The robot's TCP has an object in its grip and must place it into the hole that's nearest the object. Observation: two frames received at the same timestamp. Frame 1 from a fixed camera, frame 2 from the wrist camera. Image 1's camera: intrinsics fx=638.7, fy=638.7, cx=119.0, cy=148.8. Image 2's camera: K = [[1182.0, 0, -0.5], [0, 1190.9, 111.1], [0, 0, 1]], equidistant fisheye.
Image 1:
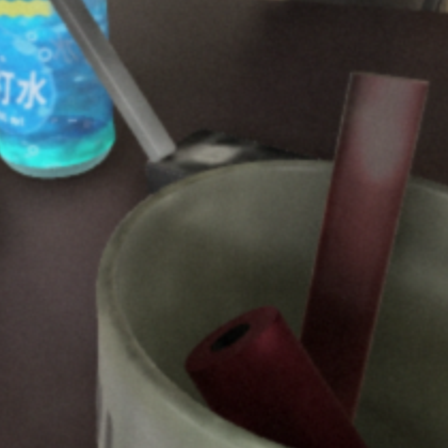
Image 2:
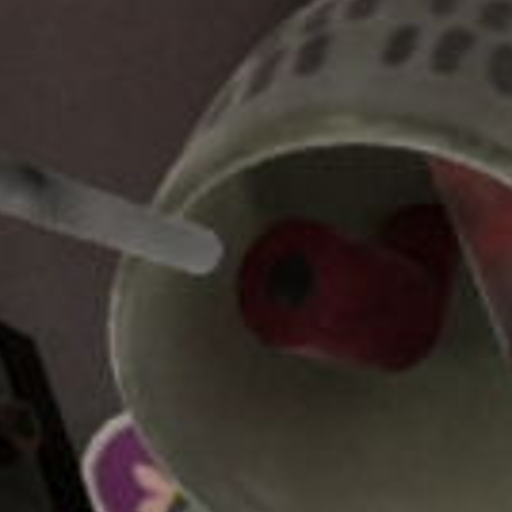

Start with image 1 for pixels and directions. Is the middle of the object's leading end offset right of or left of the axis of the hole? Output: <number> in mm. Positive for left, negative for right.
-9.5

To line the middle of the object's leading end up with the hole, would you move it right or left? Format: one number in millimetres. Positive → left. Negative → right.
9.5
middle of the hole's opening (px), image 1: (230, 337)
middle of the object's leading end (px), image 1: (165, 156)
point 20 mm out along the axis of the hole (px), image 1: (179, 258)
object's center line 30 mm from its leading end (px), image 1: (93, 43)
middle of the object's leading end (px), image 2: (205, 253)
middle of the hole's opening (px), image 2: (289, 281)
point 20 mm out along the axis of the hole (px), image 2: (229, 262)
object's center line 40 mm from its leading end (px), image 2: (25, 190)
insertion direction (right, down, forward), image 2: [0.69, 0.28, 0.67]
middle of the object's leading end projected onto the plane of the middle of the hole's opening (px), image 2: (333, 295)
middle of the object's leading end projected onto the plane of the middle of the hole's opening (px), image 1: (266, 312)
